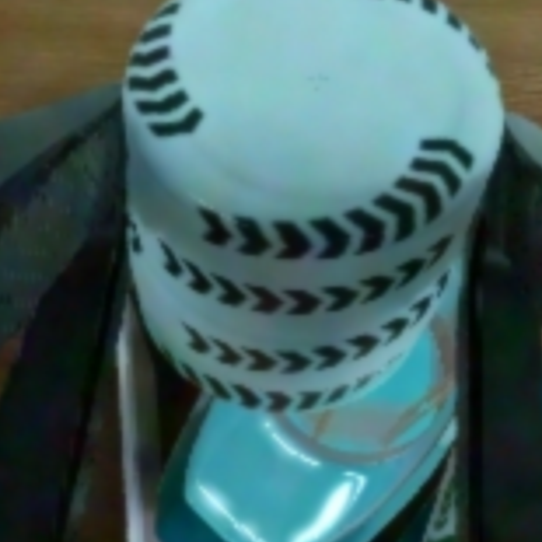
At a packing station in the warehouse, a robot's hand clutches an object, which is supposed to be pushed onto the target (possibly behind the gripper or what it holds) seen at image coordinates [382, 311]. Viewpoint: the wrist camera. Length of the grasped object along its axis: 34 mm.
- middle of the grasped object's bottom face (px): (283, 278)
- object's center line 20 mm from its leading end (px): (300, 176)
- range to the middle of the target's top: 11.0 cm
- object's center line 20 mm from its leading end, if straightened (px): (294, 204)
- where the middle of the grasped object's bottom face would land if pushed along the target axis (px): (278, 307)

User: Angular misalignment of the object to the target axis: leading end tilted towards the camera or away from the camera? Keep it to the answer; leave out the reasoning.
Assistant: towards

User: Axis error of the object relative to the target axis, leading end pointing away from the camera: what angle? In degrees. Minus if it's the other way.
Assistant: -9

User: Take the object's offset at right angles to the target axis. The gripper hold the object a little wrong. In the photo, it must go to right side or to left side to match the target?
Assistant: Right side

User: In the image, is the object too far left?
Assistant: Yes
